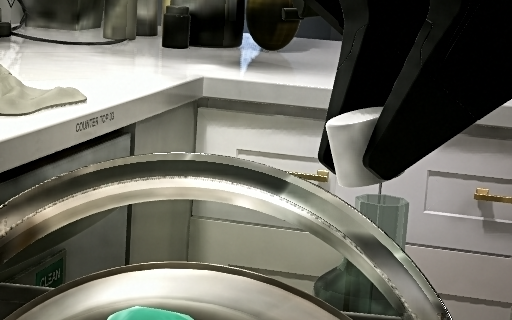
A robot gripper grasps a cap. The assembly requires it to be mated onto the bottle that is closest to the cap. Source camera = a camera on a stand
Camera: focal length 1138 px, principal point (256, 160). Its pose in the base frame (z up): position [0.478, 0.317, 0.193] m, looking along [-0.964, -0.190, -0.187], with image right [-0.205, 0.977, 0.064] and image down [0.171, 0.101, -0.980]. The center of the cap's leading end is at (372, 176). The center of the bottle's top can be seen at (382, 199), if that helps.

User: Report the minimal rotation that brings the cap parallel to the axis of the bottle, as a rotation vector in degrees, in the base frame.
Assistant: [-17, -5, 0]

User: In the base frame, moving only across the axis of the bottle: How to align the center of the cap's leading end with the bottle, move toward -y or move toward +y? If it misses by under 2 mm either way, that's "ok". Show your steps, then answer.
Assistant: Move to the right ≈ 3.9 mm, along [-0.09, 1.00, 0.00]
Move away from the viewer ≈ 2.4 mm, along [-1.00, -0.09, 0.00]
y: 3.9 × 1.0 + 2.4 × -0.09 = 3.7 mm
Answer: +y

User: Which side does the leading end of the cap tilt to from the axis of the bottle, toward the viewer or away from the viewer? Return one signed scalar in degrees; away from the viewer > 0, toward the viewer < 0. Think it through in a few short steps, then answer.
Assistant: If it were straight, the cap would be seen about 79° from end-on
It's seen about 76° from end-on
Its top leans 79 - 76 = 3° toward the viewer, so its leading end points away from the viewer
Answer: 3

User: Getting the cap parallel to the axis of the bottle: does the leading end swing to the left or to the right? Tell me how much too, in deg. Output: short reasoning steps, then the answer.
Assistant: Leading end at (372, 176)
20 mm back along its center line: (359, 118)
If it were straight, that would be at (377, 117)
The difference has a component of 17.8 px to the left
At about 3.06 px/mm, that's 17.8 / 3.06 = 5.8 mm
Its top leans asin(5.8 / 20) = 17° that way, so its leading end points to the right
Answer: 17° left

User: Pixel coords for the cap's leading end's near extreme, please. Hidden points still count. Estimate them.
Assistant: (371, 185)

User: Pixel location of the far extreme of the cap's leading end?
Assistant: (372, 168)

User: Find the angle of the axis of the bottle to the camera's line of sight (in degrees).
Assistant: 78

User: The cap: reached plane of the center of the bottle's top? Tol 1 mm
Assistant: no

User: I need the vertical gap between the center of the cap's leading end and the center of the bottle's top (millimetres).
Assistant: 8.0

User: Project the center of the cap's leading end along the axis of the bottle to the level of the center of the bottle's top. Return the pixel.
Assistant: (370, 200)
